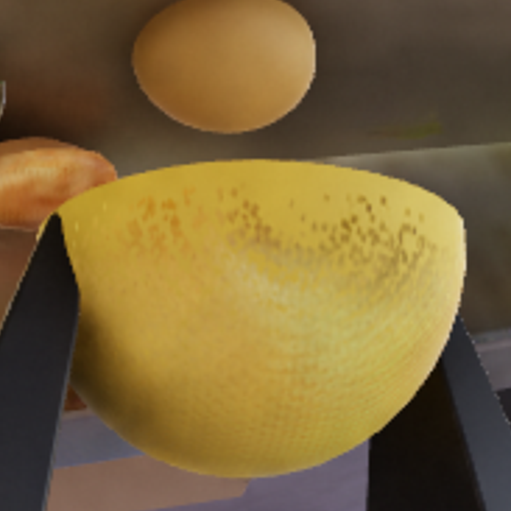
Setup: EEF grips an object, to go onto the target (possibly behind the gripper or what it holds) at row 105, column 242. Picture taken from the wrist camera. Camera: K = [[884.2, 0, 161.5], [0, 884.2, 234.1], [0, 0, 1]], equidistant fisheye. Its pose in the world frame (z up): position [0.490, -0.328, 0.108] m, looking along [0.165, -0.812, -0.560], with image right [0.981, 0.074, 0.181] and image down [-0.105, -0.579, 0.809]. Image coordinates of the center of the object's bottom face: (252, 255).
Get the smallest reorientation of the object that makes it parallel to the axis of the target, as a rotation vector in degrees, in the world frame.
[-14, 13, 0]
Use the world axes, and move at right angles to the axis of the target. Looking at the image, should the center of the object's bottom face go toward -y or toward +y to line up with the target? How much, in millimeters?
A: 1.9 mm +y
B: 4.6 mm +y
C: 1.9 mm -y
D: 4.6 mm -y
D
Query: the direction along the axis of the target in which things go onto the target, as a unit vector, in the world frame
[0.00, 0.00, -1.00]
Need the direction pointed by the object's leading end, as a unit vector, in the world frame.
[0.22, 0.25, -0.94]
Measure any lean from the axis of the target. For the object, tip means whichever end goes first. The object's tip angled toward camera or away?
toward
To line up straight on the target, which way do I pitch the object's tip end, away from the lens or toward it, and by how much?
Away from the lens, 10°
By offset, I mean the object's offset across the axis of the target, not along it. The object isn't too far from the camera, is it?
No, it isn't.
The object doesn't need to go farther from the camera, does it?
Yes, it does.
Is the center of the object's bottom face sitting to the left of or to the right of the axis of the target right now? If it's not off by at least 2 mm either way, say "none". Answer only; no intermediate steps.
left
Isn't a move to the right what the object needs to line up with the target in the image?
Yes
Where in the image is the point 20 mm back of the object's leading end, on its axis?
(247, 399)
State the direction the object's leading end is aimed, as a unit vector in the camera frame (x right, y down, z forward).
[0.06, -0.93, 0.36]
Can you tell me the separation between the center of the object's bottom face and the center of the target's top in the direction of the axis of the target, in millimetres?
32.1
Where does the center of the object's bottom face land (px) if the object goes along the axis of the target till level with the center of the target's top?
(203, 89)
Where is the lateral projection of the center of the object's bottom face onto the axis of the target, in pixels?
(295, 268)
